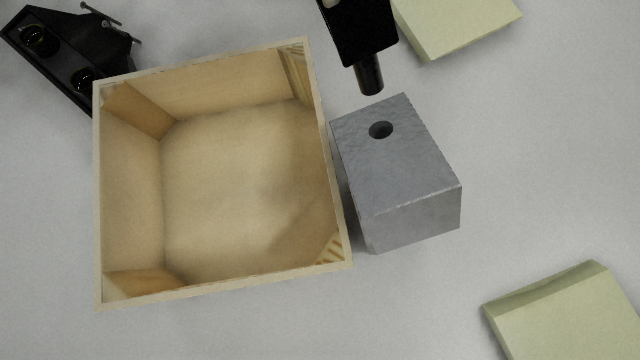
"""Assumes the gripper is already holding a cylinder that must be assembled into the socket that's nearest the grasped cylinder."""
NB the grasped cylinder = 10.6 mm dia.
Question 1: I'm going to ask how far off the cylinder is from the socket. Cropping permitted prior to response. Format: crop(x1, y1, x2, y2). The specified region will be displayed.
crop(310, 60, 440, 190)
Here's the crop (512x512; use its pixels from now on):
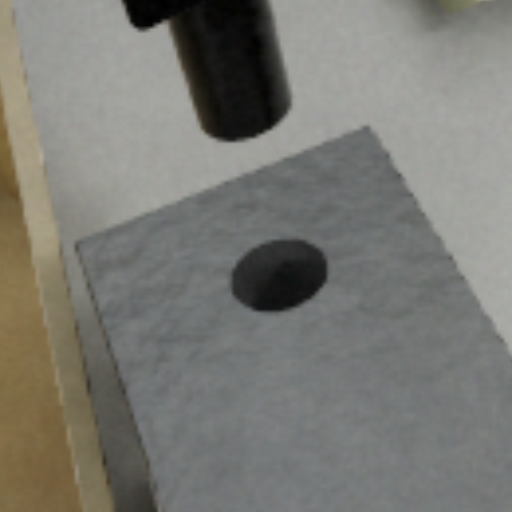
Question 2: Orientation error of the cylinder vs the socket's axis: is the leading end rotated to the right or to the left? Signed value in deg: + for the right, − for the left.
2
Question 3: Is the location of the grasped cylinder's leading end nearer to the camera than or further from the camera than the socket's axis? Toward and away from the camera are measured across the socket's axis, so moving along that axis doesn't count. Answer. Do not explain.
further
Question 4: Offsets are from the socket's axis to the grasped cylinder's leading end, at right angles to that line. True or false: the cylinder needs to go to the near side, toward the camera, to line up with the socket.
True
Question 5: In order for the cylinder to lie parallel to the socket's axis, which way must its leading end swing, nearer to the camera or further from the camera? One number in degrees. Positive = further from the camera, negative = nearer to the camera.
0
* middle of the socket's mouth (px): [278, 274]
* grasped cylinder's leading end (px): [245, 109]
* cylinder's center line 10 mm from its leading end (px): [224, 34]
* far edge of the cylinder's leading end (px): [238, 79]
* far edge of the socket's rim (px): [270, 241]
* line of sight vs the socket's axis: 44°
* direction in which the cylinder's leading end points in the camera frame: [0.34, 0.55, 0.76]
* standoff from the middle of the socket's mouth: 16.4 mm
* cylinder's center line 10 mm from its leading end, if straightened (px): [227, 33]
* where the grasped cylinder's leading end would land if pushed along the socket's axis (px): [271, 215]
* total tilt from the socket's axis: 2°
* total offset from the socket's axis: 9.9 mm
